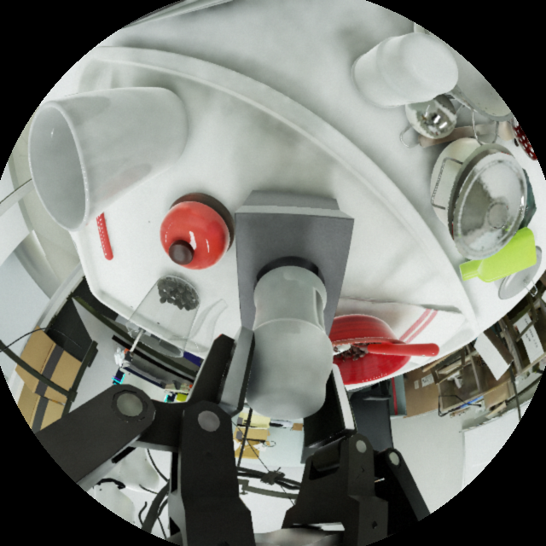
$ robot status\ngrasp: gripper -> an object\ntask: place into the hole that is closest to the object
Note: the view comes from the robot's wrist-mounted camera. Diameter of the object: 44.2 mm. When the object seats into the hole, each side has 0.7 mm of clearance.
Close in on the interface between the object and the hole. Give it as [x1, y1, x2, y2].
[170, 180, 420, 430]
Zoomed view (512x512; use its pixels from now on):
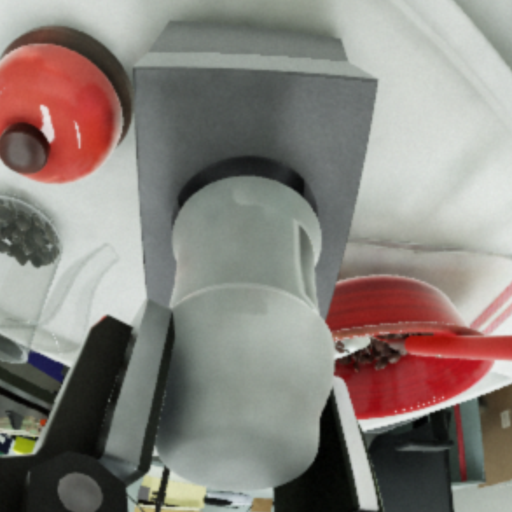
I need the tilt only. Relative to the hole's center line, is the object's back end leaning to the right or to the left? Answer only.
left
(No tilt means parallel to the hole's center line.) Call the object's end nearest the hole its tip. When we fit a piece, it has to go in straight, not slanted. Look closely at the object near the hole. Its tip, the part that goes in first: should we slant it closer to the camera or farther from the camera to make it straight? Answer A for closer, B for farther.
A
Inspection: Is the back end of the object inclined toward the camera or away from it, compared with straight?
The back end is inclined 2° toward the camera.
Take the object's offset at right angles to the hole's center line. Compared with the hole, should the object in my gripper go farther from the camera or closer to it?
It should go closer to the camera.
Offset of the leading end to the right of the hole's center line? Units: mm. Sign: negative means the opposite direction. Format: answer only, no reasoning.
0
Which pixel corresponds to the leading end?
(246, 242)
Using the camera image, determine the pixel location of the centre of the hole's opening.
(245, 224)
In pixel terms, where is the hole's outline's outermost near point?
(236, 156)
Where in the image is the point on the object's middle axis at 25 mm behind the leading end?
(244, 297)
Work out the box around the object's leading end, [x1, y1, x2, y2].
[173, 174, 320, 298]
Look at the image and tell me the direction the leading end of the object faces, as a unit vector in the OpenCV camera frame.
[0.09, -0.44, 0.89]
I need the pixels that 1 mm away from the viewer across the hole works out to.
2.7
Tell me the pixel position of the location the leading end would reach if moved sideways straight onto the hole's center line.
(247, 236)
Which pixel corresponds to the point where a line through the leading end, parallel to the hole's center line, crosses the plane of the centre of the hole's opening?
(245, 230)
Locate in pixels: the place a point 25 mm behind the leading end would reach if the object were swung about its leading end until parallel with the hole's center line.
(254, 299)
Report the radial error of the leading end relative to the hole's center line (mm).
2 mm
